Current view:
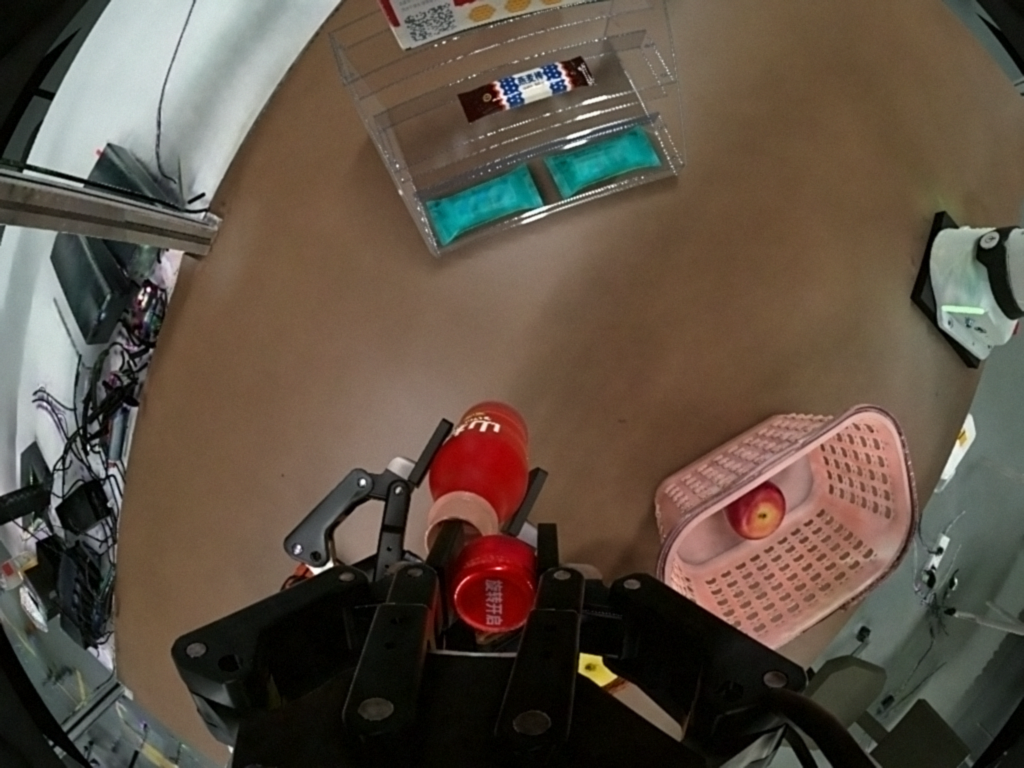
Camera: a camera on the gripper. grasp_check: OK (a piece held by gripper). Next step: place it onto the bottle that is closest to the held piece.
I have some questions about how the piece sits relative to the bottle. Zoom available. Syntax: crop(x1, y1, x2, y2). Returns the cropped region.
crop(370, 420, 620, 670)
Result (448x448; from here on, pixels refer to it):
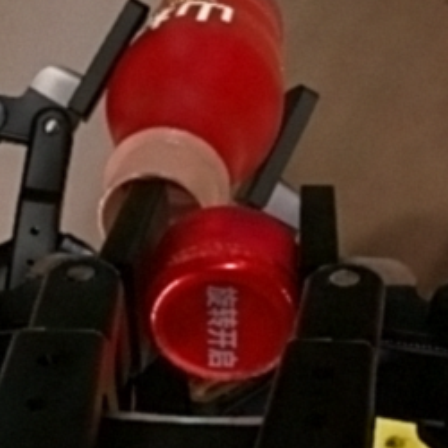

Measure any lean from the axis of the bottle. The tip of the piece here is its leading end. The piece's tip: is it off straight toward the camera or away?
Toward, by 2.8°.

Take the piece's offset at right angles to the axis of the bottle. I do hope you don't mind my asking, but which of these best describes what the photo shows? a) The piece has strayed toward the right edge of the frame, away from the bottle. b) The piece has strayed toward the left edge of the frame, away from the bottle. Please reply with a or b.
a

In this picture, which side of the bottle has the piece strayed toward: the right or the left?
It has strayed toward the right.

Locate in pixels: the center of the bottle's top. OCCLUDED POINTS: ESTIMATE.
(153, 223)

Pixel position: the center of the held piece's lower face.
(228, 266)

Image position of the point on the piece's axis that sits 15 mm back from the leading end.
(223, 313)

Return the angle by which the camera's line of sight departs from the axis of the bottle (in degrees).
29.2°

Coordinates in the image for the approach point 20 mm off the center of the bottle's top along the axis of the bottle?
(135, 272)

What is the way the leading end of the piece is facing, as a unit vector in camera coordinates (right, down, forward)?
[0.03, -0.18, 0.98]

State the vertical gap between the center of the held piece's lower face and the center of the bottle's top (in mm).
12.7 mm

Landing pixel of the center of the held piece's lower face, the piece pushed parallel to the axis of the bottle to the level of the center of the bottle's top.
(234, 235)

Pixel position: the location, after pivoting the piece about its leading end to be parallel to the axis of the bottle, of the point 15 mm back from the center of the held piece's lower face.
(221, 309)
